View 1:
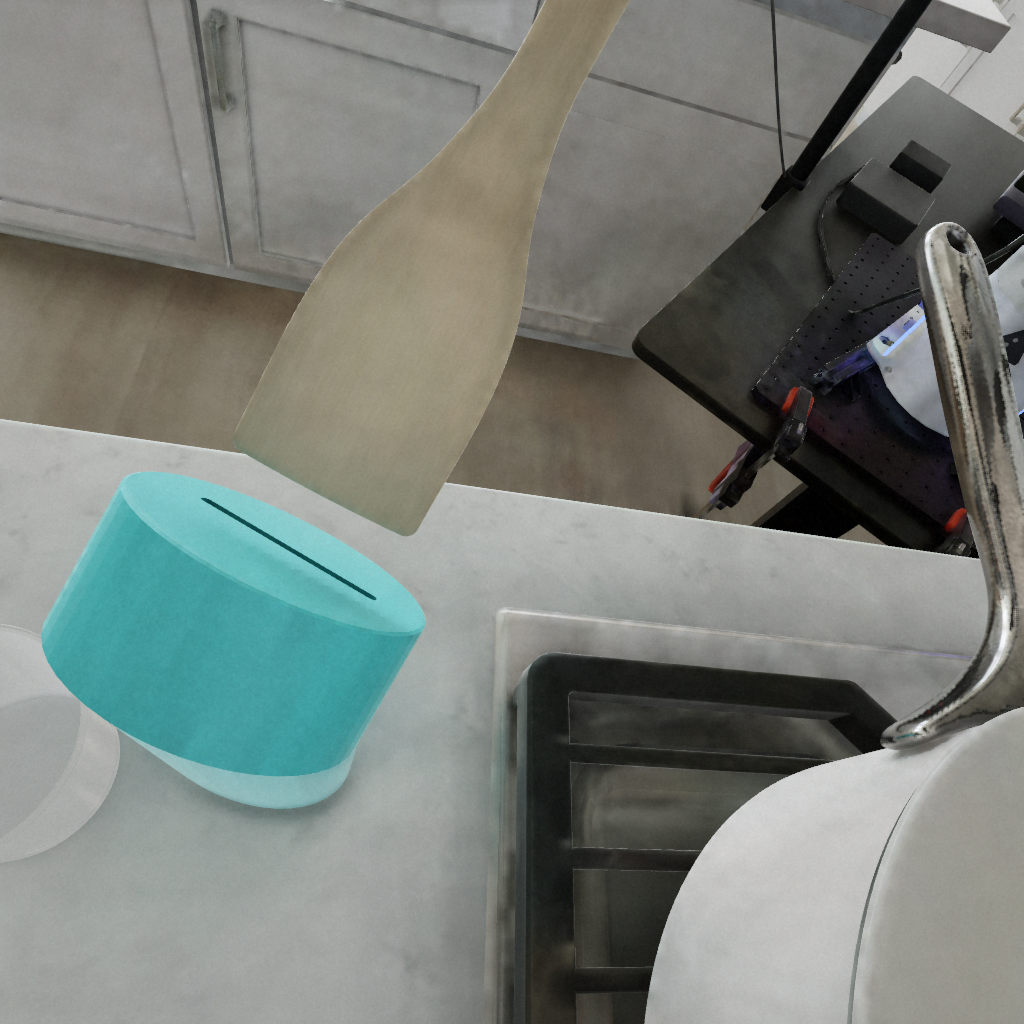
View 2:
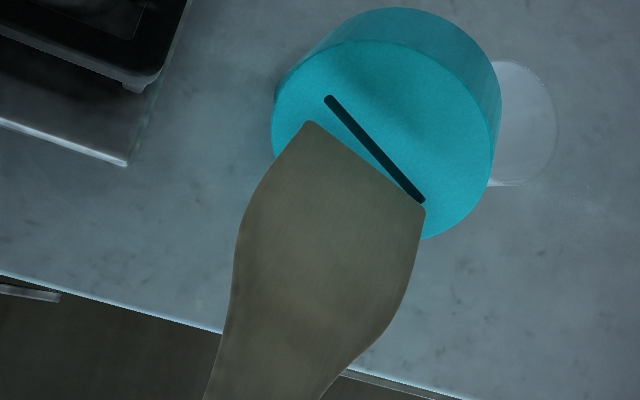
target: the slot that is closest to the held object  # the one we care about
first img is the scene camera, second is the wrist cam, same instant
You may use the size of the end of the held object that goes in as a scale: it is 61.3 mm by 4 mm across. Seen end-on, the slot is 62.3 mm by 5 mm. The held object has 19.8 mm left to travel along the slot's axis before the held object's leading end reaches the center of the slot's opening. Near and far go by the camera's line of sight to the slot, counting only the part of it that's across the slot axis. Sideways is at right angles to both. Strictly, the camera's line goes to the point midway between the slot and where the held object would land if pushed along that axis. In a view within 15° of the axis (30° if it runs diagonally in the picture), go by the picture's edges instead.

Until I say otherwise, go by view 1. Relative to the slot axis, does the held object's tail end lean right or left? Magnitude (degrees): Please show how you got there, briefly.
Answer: Leading end at (320, 495)
50 mm back along its center line: (400, 347)
If it were straight, that would be at (403, 349)
The difference has a component of 2.9 px left
At about 3.51 px/mm, that's 2.9 / 3.51 = 0.8 mm
Its tail end leans asin(0.8 / 50) = 1° that way, so its leading end points right
So: 1° left
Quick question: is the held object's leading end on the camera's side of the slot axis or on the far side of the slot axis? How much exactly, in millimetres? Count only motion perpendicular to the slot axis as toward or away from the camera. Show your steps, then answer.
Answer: View 1: leading end at (320, 495), slot at (288, 548)
View 2: leading end at (368, 164), slot at (375, 150)
Let g be the gap along the axis, d the offset away from view 1's camera, and s the offset to the right in view 1
s ≈ 0.6 mm
In view 1 it looks 18.0 mm out along the axis: 0.97 g + 0.25 d = 18.0
In view 2 it looks 6.1 mm out along the axis: 0.52 g + 0.85 d - 0.09 s = 6.1
Solving: g = 19.8 mm, d = -4.9 mm
So: 4.9 mm to the camera's side
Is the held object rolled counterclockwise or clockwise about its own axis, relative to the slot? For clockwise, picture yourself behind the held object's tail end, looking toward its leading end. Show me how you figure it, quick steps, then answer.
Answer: Across its leading end, its midline runs from (236, 451) to (401, 538)
Matched to the slot, that would run from (243, 452) to (399, 539)
So it's rolled about 10° counterclockwise
So: Counterclockwise
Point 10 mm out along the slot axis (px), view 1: (304, 520)
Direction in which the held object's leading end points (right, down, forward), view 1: [-0.49, 0.87, 0.04]
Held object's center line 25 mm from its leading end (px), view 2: (351, 198)
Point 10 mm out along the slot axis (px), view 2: (369, 162)
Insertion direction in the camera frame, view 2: [0.31, -0.53, 0.79]
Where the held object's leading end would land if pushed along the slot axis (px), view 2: (380, 142)
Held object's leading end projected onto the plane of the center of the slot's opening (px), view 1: (288, 552)
